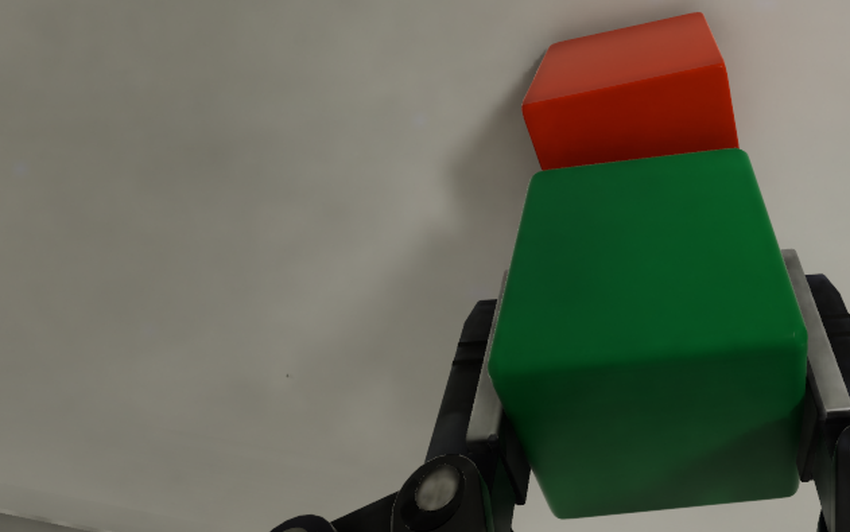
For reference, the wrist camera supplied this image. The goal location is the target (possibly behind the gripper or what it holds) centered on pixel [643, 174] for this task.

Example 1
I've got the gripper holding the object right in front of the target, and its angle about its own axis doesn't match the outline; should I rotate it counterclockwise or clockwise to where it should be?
Rotate it 5° counterclockwise.

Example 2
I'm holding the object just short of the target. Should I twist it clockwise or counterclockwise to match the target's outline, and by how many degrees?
Counterclockwise, 5 degrees.

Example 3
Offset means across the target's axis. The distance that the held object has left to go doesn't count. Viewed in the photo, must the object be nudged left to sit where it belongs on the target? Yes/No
Yes

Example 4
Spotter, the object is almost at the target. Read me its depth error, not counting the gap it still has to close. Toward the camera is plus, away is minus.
-14.4 mm

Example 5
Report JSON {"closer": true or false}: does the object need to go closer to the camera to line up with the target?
{"closer": true}

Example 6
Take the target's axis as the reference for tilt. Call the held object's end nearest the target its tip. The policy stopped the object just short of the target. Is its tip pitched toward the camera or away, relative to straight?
Its tip is pitched toward the camera.

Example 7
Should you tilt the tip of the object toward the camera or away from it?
away
